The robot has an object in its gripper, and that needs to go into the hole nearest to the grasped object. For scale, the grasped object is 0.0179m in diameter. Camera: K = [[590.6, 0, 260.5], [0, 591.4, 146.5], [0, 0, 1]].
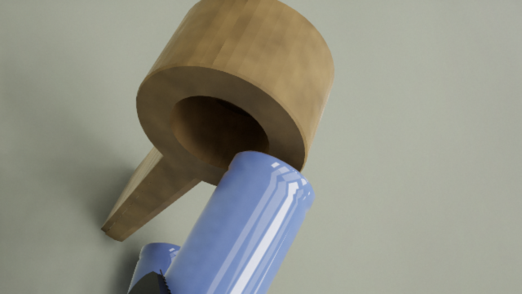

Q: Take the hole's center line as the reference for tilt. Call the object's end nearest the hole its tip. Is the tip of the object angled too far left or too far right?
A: Too far right
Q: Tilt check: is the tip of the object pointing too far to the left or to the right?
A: right
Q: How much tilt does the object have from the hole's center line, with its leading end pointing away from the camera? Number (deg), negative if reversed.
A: -16.5
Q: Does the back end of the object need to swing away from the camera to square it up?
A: No
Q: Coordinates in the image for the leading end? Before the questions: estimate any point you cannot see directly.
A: (276, 174)
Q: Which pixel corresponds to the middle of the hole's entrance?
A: (218, 135)
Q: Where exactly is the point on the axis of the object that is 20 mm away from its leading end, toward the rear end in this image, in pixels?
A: (227, 262)
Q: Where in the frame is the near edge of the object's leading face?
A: (284, 159)
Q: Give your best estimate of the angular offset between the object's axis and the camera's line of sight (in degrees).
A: 70.2 degrees
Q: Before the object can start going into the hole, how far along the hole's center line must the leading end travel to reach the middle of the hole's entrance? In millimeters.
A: 3.6 mm
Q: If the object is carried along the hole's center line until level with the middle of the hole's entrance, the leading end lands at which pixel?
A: (281, 160)
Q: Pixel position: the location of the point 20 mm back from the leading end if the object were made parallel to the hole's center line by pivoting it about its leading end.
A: (243, 259)
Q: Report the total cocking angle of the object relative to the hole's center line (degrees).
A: 17.6 degrees
